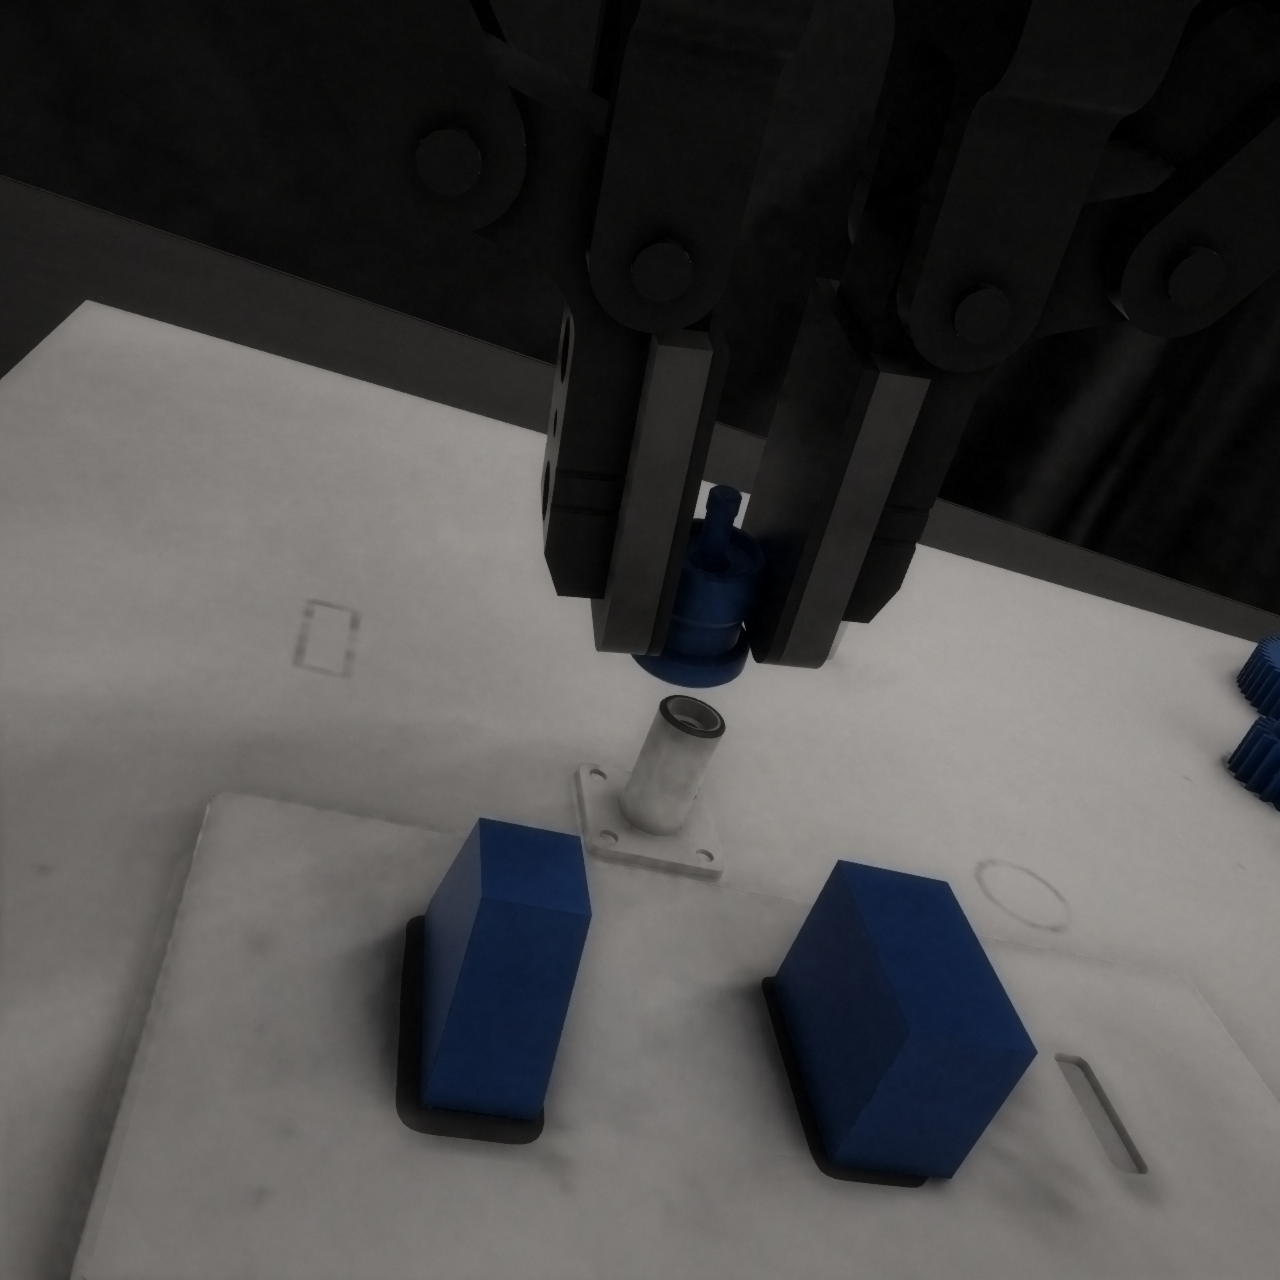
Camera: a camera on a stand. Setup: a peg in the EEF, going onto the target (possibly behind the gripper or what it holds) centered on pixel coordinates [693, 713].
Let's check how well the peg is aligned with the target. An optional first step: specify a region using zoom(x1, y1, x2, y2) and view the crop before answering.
zoom(510, 390, 940, 820)
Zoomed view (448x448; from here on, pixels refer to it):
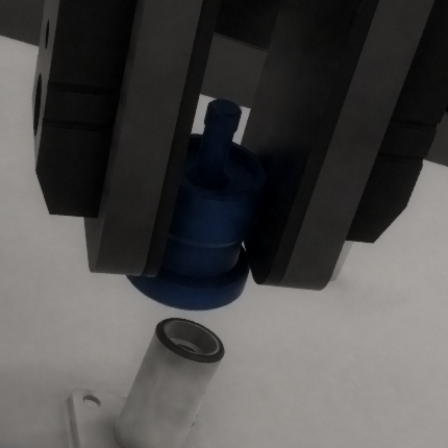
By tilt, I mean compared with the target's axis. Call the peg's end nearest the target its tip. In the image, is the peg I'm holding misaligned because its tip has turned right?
Yes
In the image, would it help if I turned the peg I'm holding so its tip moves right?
No
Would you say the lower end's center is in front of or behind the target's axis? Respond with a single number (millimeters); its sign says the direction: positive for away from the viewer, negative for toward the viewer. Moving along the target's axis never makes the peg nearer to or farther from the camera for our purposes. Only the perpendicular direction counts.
2.1
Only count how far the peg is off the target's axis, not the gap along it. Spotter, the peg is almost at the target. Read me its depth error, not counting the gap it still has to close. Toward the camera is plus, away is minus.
-2.1 mm
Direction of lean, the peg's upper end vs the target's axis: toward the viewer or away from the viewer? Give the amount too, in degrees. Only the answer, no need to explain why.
11 deg toward
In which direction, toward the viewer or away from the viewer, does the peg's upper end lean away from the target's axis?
Toward
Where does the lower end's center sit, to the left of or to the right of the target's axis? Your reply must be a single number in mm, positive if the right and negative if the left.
-3.7
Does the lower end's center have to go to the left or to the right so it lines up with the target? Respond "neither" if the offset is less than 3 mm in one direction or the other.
Right
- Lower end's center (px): [182, 274]
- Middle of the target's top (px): [191, 337]
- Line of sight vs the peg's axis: 55 deg
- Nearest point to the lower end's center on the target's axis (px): [210, 294]
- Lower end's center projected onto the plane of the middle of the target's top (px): [164, 316]
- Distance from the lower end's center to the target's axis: 4.3 mm
